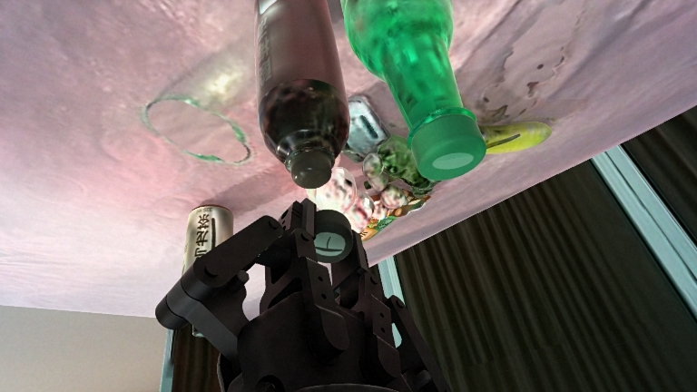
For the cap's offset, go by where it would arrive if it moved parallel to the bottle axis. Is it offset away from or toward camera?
Away

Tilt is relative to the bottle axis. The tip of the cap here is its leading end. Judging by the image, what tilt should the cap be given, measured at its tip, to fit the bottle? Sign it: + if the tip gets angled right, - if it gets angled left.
-3°

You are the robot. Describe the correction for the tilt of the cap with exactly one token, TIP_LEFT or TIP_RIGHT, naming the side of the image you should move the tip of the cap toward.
TIP_LEFT

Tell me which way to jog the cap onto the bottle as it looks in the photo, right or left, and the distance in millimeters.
Left, 5.1 millimeters

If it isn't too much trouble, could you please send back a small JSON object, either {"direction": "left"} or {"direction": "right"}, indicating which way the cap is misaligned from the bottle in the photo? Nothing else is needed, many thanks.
{"direction": "right"}

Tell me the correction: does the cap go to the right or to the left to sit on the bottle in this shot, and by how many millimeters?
To the left, 5.1 millimeters

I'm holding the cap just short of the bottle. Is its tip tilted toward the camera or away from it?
Away from the camera.
